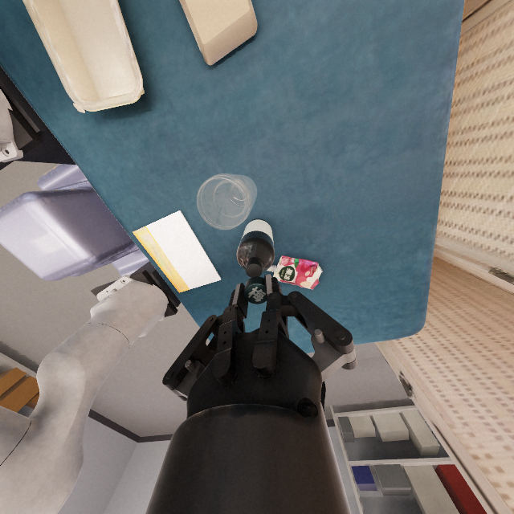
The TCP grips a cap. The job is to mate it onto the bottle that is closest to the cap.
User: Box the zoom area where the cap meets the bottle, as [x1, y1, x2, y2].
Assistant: [210, 220, 310, 320]
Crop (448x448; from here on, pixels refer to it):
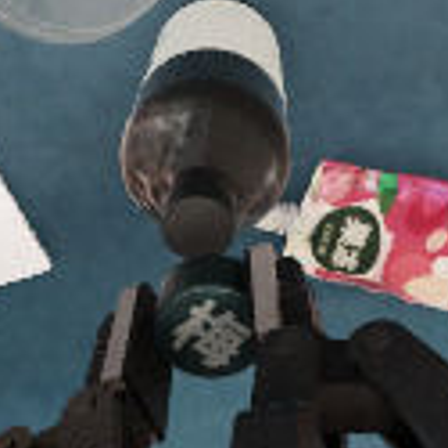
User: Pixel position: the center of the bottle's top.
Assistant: (197, 229)
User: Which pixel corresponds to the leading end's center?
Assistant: (212, 299)
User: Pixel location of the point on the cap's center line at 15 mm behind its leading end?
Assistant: (211, 335)
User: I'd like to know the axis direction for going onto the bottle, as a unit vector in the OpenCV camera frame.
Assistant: [0.05, -0.45, 0.89]
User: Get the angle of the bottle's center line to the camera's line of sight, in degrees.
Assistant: 32.2 degrees
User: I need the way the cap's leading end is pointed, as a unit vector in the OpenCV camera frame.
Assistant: [0.02, -0.42, 0.91]
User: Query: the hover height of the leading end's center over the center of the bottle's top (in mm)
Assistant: 35.6 mm
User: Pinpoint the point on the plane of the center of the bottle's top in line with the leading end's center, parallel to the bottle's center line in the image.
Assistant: (217, 230)
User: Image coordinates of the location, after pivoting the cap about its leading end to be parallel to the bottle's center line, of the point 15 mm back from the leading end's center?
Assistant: (209, 336)
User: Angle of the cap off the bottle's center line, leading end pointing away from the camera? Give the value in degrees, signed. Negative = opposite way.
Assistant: +2.0
